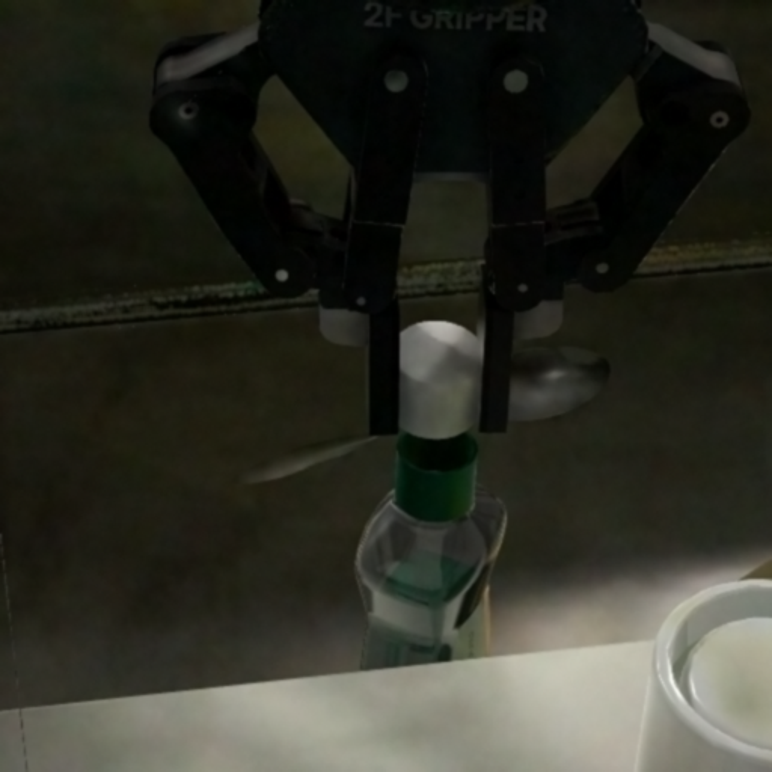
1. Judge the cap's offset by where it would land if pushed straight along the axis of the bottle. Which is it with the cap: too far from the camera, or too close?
Too far from the camera, 2 mm.

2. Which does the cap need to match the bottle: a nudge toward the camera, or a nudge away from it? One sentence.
It needs a nudge toward the camera.

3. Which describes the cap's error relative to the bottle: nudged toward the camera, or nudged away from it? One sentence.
It's nudged away from the camera.

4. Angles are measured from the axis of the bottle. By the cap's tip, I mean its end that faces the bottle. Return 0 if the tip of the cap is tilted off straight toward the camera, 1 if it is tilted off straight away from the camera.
1

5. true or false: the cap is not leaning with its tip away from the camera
false

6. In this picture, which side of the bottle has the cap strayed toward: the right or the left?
It has strayed toward the left.
